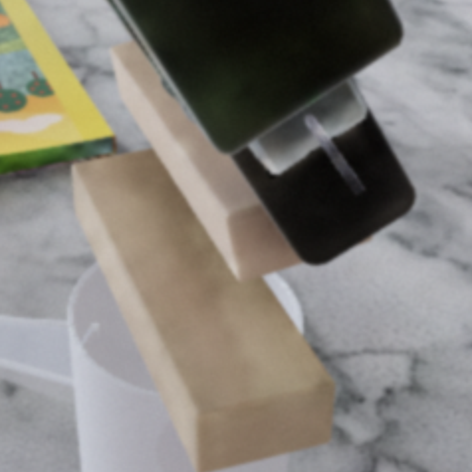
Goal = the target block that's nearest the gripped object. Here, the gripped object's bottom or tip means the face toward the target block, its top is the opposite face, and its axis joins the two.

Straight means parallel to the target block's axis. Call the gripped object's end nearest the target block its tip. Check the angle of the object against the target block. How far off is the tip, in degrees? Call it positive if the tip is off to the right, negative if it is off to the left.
+10.6°
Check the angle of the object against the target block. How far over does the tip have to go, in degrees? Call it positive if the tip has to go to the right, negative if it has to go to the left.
-10.6°
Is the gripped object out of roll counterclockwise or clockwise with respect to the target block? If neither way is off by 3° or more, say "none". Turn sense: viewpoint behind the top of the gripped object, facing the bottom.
none
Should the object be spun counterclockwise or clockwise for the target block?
Counterclockwise
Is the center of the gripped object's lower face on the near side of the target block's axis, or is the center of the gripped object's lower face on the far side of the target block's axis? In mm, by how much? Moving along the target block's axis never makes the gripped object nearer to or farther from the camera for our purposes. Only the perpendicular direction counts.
18.1 mm to the far side
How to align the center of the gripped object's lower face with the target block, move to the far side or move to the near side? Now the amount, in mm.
18.1 mm to the near side
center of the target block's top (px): (182, 254)
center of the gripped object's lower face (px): (226, 158)
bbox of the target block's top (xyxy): [70, 141, 339, 418]
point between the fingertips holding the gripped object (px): (281, 152)
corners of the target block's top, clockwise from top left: (70, 160), (174, 141), (339, 385), (195, 418)
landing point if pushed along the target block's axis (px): (225, 201)
